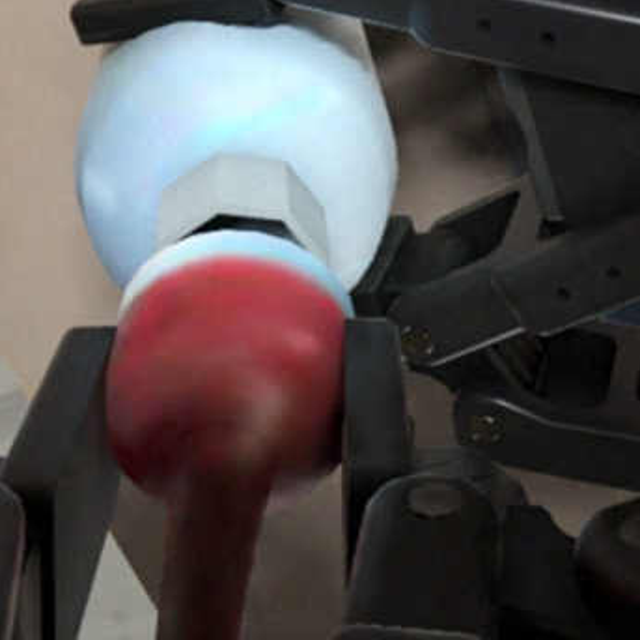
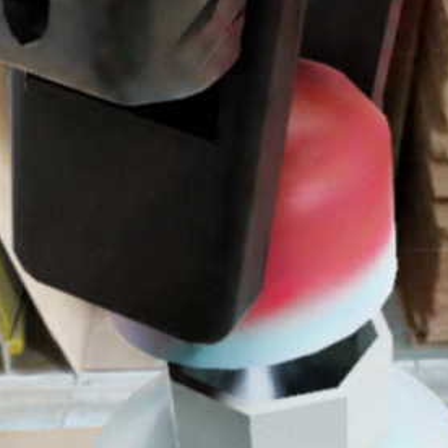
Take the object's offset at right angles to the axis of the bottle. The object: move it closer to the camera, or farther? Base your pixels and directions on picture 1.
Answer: Closer
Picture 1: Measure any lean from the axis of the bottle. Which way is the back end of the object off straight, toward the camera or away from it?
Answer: Away from the camera, by 5°.
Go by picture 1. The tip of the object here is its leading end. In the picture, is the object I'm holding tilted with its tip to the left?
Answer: No
